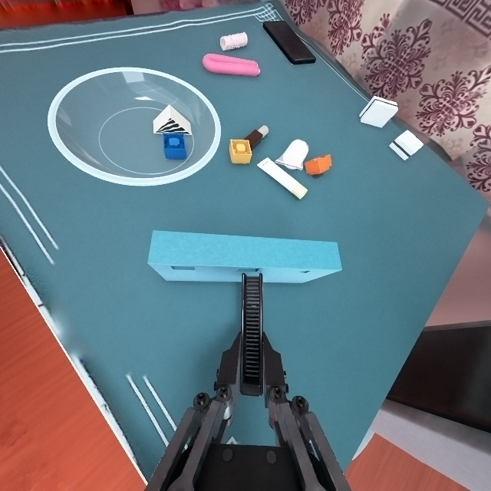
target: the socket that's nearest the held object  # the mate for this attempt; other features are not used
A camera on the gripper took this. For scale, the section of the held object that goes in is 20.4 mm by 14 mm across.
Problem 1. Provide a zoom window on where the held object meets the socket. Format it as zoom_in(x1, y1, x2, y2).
zoom_in(200, 260, 310, 370)
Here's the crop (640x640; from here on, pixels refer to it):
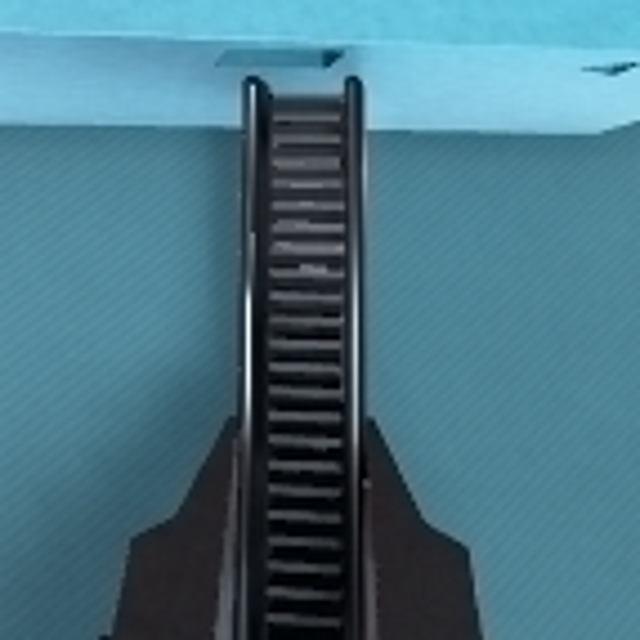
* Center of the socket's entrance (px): (278, 58)
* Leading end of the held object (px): (305, 78)
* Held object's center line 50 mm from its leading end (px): (304, 383)
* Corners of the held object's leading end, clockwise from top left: (242, 74), (361, 74), (366, 82), (254, 82)
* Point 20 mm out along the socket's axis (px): (281, 174)
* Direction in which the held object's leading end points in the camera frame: [0.01, -0.97, 0.25]
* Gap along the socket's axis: 3.5 mm
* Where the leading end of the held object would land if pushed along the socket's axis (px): (305, 58)

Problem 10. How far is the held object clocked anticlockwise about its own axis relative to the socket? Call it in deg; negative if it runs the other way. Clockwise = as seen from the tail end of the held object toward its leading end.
20

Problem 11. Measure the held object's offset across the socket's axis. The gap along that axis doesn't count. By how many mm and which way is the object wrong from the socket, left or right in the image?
4.7 mm right

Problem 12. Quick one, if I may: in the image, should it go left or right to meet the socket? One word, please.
left

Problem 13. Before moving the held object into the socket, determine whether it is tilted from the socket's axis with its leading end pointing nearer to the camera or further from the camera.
Nearer

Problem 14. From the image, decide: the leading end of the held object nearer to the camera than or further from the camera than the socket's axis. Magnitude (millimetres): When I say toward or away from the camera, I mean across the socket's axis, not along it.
Can't tell exactly from this view: somewhere between 9.0 mm nearer and 6.0 mm further. A closer look or another angle would help.

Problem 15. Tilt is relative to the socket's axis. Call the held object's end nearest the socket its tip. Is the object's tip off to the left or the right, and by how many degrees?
The right, 2°

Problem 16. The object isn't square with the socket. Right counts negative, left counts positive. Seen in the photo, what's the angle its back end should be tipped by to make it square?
-2°

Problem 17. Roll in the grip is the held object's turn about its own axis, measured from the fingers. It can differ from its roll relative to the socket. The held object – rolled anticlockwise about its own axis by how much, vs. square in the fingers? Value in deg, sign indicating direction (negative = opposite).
6
